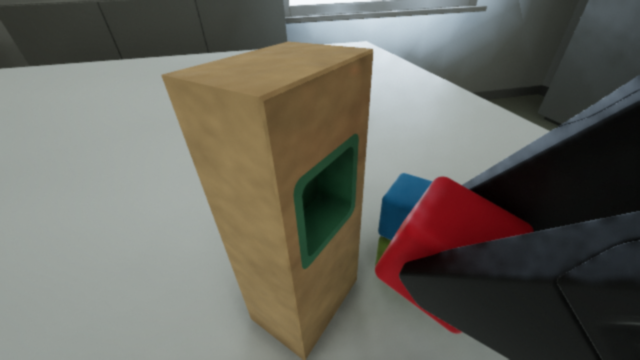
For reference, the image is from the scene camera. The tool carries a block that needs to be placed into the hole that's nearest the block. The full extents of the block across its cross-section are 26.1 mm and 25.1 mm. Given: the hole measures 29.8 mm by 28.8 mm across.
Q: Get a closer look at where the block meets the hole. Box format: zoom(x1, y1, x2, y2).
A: zoom(230, 60, 500, 330)
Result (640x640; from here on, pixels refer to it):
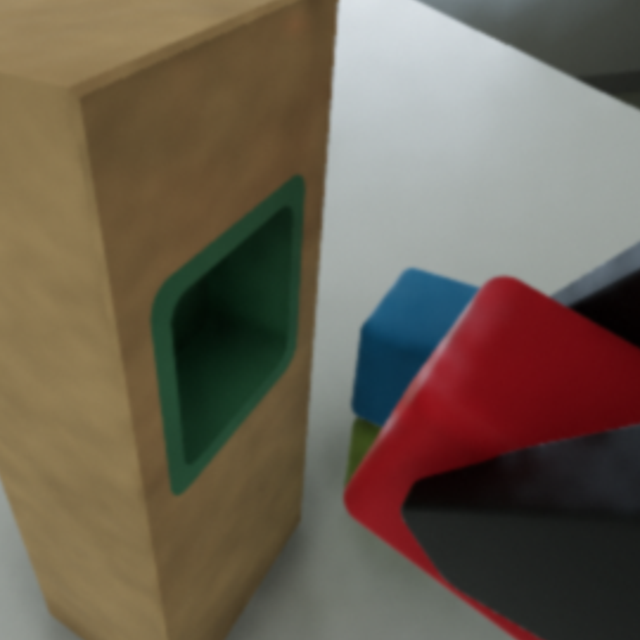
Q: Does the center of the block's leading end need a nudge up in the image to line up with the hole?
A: No
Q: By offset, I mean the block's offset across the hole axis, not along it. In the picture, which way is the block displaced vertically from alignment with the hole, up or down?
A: Up
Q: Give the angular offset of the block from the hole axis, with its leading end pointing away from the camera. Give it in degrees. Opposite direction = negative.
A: -12
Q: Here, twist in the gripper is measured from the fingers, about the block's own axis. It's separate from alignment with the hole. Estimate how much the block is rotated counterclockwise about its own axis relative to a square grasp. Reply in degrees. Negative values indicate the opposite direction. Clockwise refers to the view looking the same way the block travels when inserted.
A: 2
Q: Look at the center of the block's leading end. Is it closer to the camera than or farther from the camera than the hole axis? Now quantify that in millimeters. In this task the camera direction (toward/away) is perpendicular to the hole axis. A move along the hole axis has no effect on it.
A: Closer, 2.8 mm
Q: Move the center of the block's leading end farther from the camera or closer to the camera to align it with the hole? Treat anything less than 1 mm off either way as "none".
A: Farther
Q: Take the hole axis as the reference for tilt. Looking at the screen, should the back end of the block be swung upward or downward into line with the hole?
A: upward
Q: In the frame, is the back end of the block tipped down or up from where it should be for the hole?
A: down
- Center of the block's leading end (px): [413, 387]
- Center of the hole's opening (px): [240, 334]
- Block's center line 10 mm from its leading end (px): [490, 438]
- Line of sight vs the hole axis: 66°
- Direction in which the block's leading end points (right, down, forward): [-0.79, -0.53, 0.29]
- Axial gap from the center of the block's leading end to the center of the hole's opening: 24.6 mm
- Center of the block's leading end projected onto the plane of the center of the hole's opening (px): [237, 318]
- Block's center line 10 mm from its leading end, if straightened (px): [500, 422]
